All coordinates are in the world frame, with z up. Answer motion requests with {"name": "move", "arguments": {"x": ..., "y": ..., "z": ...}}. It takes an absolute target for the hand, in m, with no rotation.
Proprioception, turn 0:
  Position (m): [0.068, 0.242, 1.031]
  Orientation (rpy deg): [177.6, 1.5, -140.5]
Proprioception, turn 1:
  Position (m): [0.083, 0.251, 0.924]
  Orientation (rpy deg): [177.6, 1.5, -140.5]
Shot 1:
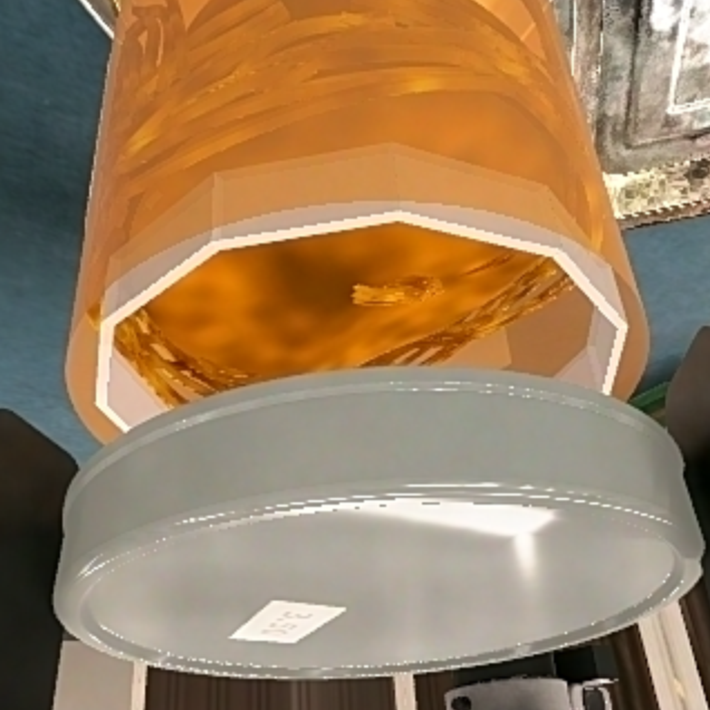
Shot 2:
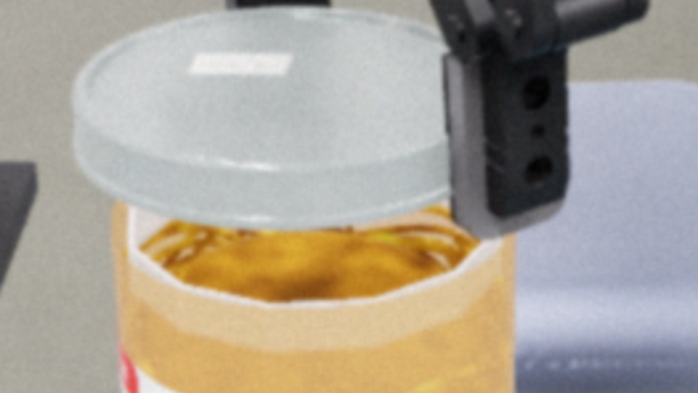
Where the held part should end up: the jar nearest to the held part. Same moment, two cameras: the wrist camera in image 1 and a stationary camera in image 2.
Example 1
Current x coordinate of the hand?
0.083 m
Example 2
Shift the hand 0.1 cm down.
{"name": "move", "arguments": {"x": 0.083, "y": 0.251, "z": 0.923}}
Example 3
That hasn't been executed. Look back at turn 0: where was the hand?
[0.068, 0.242, 1.031]
